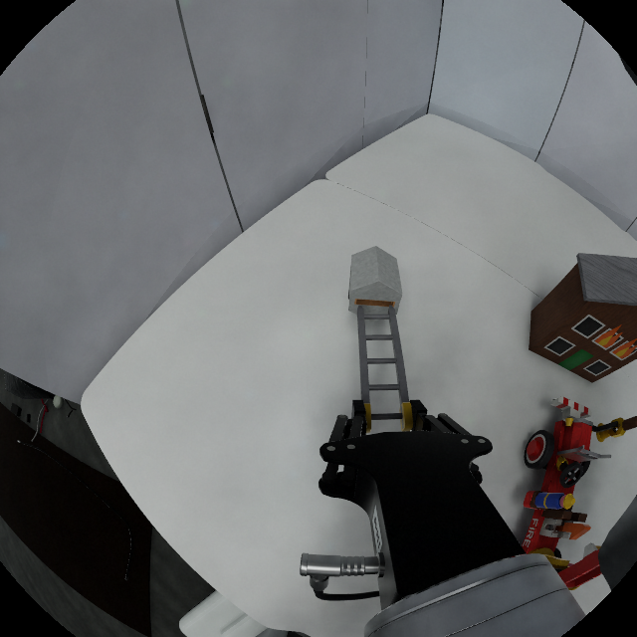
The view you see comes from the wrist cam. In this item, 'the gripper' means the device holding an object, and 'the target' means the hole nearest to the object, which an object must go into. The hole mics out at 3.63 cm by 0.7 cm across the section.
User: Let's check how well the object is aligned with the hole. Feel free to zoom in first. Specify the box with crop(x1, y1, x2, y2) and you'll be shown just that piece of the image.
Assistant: crop(310, 260, 490, 440)
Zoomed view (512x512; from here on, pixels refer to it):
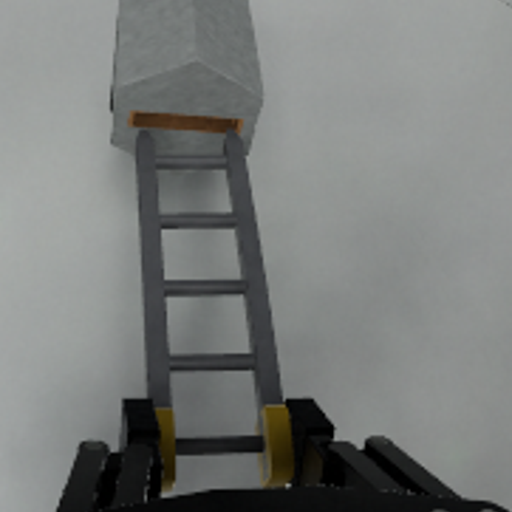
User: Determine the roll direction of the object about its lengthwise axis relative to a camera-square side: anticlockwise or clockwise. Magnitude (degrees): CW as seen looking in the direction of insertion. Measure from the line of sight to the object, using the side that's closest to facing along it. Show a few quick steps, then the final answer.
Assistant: Across its leading end, its midline runs from x=138, y=130 to x=233, y=130
Square to the camera, that would run from x=139, y=136 to x=234, y=124
So it's rolled about 10° clockwise
Answer: 10° clockwise
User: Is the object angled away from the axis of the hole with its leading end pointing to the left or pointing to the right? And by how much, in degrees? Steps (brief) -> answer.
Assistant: Leading end at x=186, y=130
50 mm back along its center line: x=201, y=253
If it were straight, that would be at x=190, y=253
The difference has a component of 10.3 px to the right
At about 3.39 px/mm, that's 10.3 / 3.39 = 3.0 mm
Its tail end leans asin(3.0 / 50) = 3° that way, so its leading end points to the left
Answer: 3° left
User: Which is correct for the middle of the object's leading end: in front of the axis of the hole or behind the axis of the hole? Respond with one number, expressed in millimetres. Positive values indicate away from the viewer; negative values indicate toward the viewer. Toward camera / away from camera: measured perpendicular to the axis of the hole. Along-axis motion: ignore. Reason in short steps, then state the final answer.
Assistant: Leading end at x=186, y=130, hole at x=185, y=122
Gap along the axis ≈ 7.3 mm
Pushed straight in, it lands at x=186, y=115
Its miss has a component of 7.4 px toward the viewer
Scale that way ≈ 2.07 px/mm
Offset = 7.4 / 2.07 = 3.6 mm
Answer: -3.6
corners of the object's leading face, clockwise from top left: x=139, y=127, x=234, y=127, x=233, y=133, x=138, y=133
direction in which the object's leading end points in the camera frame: [0.05, -0.75, 0.66]
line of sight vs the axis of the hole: 45°
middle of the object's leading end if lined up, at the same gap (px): x=186, y=138
